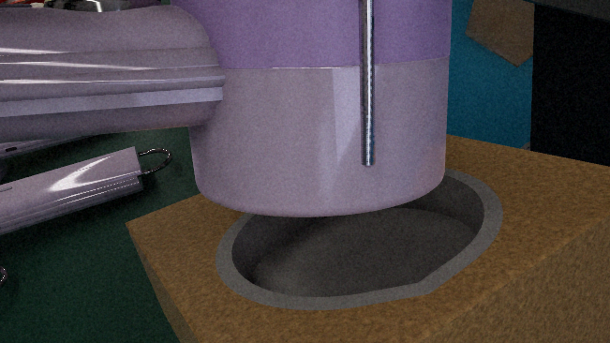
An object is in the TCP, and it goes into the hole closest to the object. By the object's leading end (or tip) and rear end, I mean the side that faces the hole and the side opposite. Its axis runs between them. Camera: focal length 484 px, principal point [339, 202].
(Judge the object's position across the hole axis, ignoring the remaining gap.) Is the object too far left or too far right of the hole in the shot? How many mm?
Left, 6.2 mm
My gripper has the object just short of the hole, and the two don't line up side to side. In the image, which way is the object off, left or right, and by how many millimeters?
Left, 6.2 mm
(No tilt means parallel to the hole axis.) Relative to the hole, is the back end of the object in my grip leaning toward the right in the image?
Yes
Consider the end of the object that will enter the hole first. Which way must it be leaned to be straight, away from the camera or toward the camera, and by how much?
Away from the camera, 5°
